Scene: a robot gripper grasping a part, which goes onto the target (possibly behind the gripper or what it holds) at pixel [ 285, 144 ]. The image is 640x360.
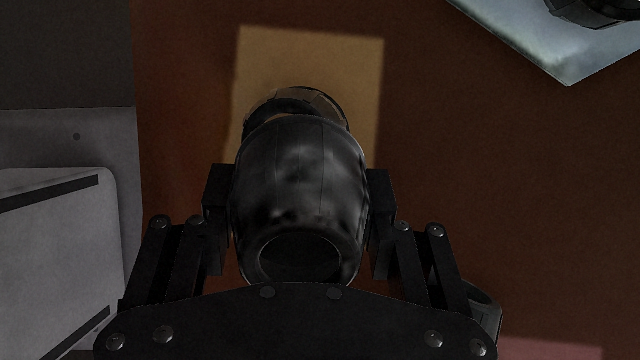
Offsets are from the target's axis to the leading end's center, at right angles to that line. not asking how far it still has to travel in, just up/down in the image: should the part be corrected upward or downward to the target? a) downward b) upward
b

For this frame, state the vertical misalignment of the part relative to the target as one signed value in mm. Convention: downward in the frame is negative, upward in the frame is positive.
-9 mm

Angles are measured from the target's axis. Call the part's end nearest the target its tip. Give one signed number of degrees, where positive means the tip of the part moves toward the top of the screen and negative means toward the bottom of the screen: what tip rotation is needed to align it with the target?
-27

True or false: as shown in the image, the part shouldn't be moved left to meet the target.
False

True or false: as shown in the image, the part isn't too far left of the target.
True

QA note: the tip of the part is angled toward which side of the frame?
Left

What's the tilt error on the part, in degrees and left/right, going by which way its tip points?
6° left

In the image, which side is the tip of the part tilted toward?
Left
